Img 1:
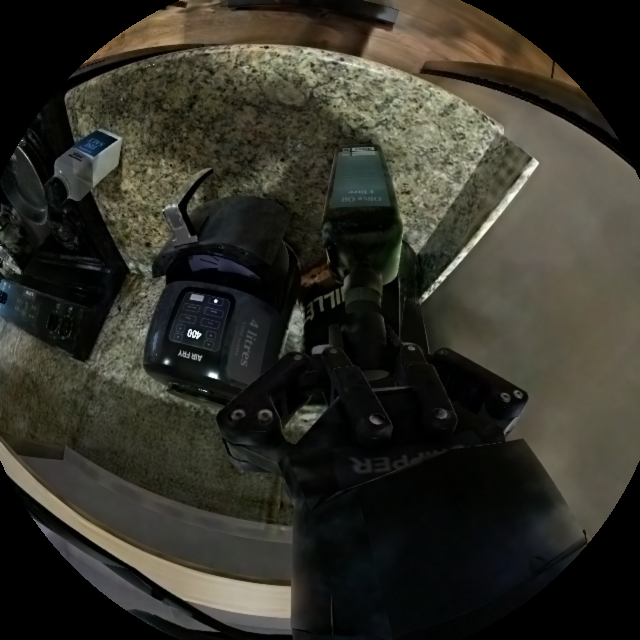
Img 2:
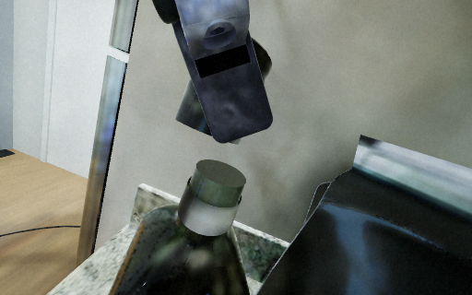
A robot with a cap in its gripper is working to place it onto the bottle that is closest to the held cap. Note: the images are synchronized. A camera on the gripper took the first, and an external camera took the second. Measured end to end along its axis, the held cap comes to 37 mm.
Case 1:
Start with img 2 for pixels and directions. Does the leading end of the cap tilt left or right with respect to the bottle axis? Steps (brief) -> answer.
Leading end at (208, 131)
10 mm back along its center line: (216, 111)
If it were straight, that would be at (215, 110)
The difference has a component of 1.0 px right
At about 2.25 px/mm, that's 1.0 / 2.25 = 0.4 mm
Its tail end leans asin(0.4 / 10) = 2° that way, so its leading end points left
=> left

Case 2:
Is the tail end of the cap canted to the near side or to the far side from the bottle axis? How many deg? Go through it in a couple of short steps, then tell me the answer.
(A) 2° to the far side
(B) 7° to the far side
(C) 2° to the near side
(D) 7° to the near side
If it were straight, the cap would be seen about 78° from end-on
It's seen about 85° from end-on
Its tail end leans 85 - 78 = 7° to the far side, so its leading end points to the near side
=> B

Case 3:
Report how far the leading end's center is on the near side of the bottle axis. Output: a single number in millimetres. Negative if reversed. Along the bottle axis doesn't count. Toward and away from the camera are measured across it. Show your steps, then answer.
Img 2: leading end at (208, 131), bottle at (222, 171)
Img 1: leading end at (361, 322), bottle at (362, 310)
Let g be the gap along the axis, d the offset away from img 2's camera, and s the offset to the right in img 2
s ≈ -12.9 mm
In img 2 it looks 15.0 mm out along the axis: 0.91 g + 0.4 d + 0.03 s = 15.0
In img 1 it looks -1.1 mm across the axis (right is positive): 0.98 d - 0.21 s = -1.1
Solving: g = 18.6 mm, d = -3.9 mm
=> 3.9
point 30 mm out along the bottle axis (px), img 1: (362, 345)
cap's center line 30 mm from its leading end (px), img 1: (365, 364)
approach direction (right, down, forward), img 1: [0.11, -0.86, 0.50]
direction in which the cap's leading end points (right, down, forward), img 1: [-0.02, -0.89, 0.46]
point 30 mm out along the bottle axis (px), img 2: (242, 117)
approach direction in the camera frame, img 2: [-0.35, 0.91, 0.24]
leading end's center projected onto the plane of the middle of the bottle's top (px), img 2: (196, 166)
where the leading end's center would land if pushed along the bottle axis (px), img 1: (361, 299)

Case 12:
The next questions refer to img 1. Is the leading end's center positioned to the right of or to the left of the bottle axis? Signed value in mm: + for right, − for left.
-1.2

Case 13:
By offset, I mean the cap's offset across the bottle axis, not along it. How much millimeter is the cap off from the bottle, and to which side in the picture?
1.2 mm to the left

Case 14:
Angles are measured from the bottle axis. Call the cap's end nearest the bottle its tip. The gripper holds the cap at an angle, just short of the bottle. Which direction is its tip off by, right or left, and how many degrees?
Left, 7 degrees

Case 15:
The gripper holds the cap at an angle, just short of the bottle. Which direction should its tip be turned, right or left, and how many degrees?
Right, 7 degrees
